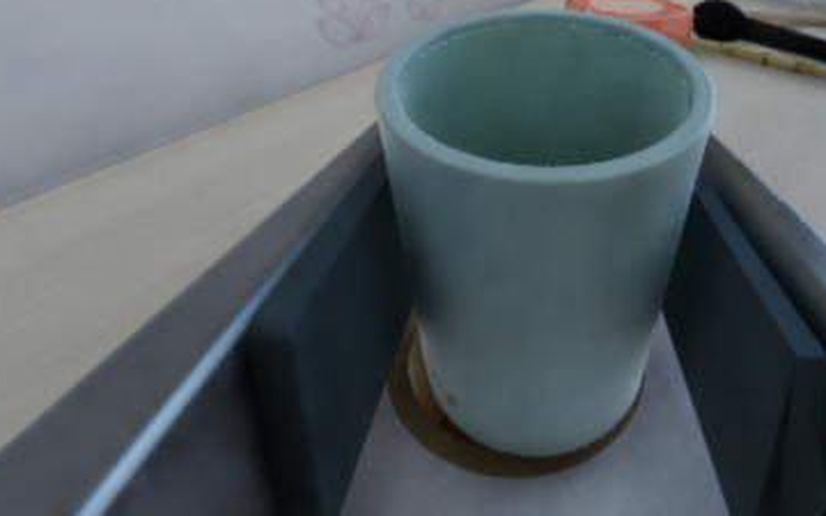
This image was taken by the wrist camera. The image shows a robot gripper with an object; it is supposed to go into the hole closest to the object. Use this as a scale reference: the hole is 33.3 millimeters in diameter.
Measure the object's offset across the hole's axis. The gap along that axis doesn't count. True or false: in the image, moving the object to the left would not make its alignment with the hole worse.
True

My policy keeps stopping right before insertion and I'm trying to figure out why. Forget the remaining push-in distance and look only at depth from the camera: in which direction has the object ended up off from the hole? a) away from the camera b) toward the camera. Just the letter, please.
b

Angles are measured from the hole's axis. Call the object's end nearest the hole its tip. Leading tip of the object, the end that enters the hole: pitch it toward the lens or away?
Toward the lens

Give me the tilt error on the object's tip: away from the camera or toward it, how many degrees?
Away from the camera, 9°

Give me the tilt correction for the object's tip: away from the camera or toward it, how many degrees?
Toward the camera, 9°
